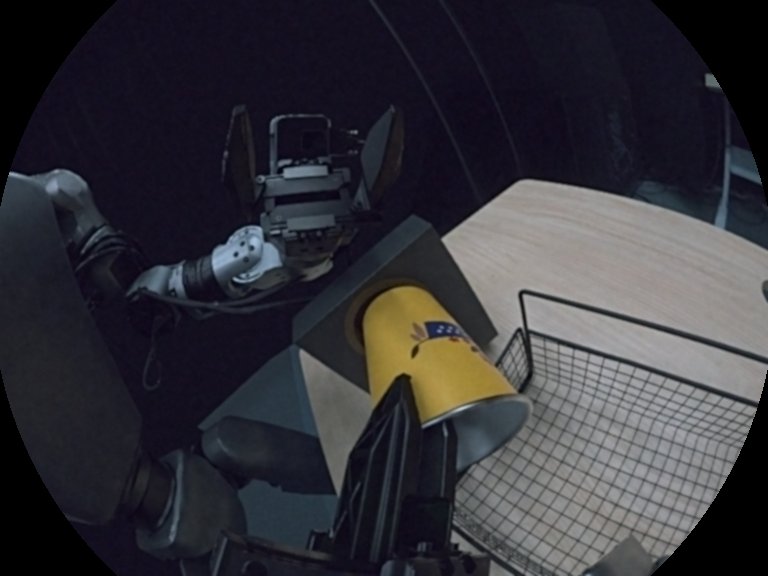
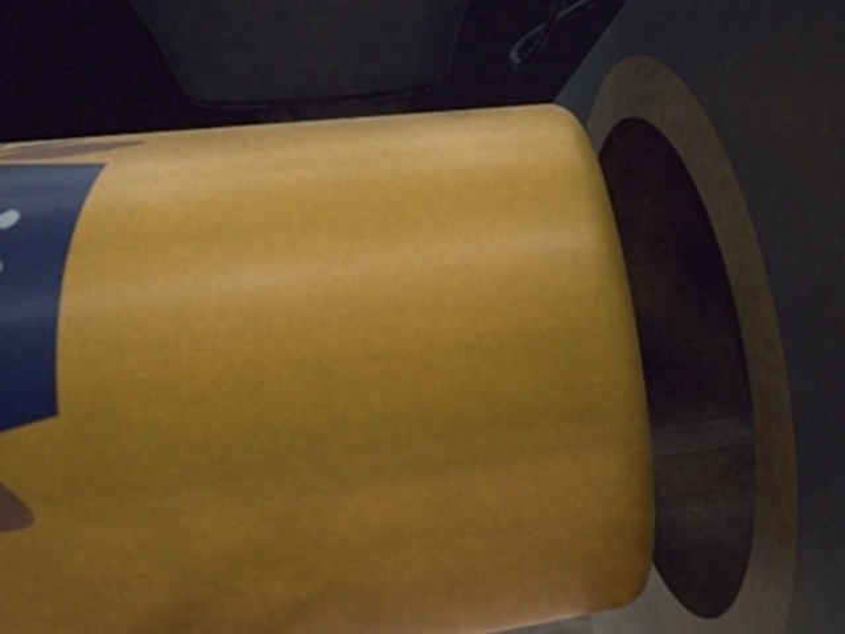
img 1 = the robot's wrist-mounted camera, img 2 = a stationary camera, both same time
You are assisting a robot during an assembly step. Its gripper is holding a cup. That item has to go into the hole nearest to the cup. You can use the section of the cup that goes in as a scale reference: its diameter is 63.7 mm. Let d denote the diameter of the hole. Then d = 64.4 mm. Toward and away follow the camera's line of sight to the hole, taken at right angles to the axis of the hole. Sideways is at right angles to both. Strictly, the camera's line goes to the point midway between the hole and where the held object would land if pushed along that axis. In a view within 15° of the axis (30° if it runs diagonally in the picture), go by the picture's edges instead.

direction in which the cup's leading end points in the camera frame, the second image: [0.98, -0.14, -0.12]
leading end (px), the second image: [599, 346]
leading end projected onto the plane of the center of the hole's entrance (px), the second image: [659, 339]
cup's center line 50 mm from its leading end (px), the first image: [421, 364]
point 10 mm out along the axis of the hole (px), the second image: [570, 370]
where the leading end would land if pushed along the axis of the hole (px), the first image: [397, 313]

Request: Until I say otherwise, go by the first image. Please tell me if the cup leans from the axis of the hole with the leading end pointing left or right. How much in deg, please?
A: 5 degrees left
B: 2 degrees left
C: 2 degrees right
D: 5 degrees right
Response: D

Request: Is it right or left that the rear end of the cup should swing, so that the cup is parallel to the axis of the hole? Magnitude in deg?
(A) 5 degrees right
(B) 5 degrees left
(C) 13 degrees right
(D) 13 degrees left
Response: A
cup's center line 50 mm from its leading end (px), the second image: [217, 396]
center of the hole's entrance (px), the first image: [392, 322]
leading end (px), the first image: [400, 318]

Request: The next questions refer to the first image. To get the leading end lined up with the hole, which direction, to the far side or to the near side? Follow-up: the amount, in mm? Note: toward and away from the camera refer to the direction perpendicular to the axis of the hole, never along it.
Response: far side, 5.5 mm

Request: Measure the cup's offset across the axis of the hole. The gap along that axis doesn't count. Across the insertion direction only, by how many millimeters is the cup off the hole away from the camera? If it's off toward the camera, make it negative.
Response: -5.5 mm
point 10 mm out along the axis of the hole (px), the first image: [396, 329]
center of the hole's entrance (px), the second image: [643, 361]

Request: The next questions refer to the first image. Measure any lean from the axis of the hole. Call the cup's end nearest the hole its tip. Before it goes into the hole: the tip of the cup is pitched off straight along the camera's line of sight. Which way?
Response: Toward the lens

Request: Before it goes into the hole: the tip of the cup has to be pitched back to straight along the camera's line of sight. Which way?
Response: Away from the lens

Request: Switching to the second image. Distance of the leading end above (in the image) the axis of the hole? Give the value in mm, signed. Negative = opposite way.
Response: 2.6
